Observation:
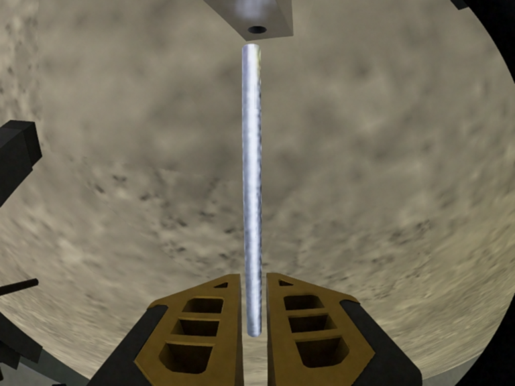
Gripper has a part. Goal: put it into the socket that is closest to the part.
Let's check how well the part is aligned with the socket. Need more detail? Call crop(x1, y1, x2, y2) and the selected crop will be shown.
crop(160, 0, 320, 160)
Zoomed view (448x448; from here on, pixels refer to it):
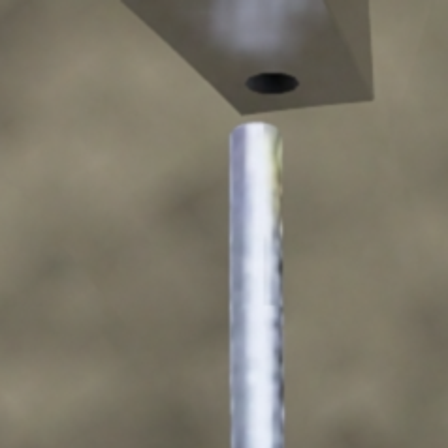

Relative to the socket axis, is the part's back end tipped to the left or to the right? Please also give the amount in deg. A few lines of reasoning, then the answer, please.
Leading end at (255, 130)
30 mm back along its center line: (257, 370)
If it were straight, that would be at (258, 370)
The difference has a component of 0.9 px to the left
At about 8.58 px/mm, that's 0.9 / 8.58 = 0.1 mm
Its back end leans asin(0.1 / 30) = 0° that way
Final answer: 0°

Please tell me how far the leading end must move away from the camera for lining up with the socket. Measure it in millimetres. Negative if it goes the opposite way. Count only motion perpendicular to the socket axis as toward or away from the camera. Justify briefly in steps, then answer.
Leading end at (255, 130), socket at (272, 83)
Gap along the axis ≈ 8.4 mm
Pushed straight in, it lands at (255, 70)
Its miss has a component of 13.1 px nearer to the camera
Scale that way ≈ 3.28 px/mm
Offset = 13.1 / 3.28 = 4.0 mm
Final answer: 4.0

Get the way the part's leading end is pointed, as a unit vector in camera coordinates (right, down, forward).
[-0.01, -0.98, -0.20]

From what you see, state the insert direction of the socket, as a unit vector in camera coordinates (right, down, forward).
[-0.01, -0.98, -0.19]
